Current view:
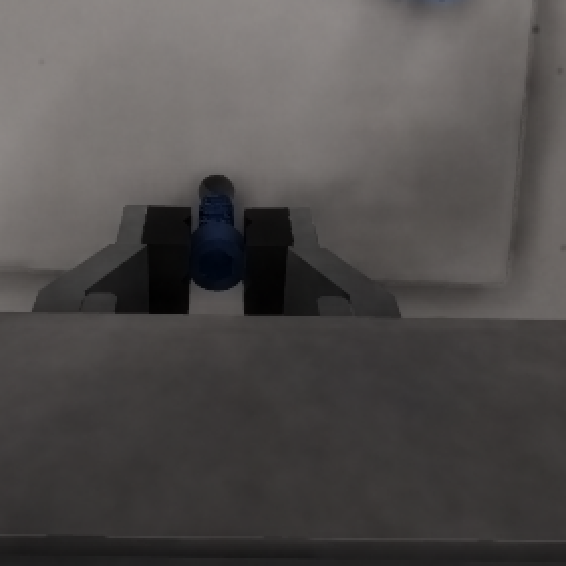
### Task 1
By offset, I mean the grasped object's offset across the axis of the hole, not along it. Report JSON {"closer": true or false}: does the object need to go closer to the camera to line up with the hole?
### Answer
{"closer": true}
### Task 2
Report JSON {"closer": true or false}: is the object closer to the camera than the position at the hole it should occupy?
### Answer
{"closer": false}
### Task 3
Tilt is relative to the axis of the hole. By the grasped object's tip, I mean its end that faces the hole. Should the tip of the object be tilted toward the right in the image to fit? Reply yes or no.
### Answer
yes
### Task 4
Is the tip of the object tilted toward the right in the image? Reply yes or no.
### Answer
no
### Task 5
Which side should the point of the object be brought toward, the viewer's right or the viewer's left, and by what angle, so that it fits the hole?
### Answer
The viewer's right, 4°
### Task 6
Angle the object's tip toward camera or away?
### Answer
away
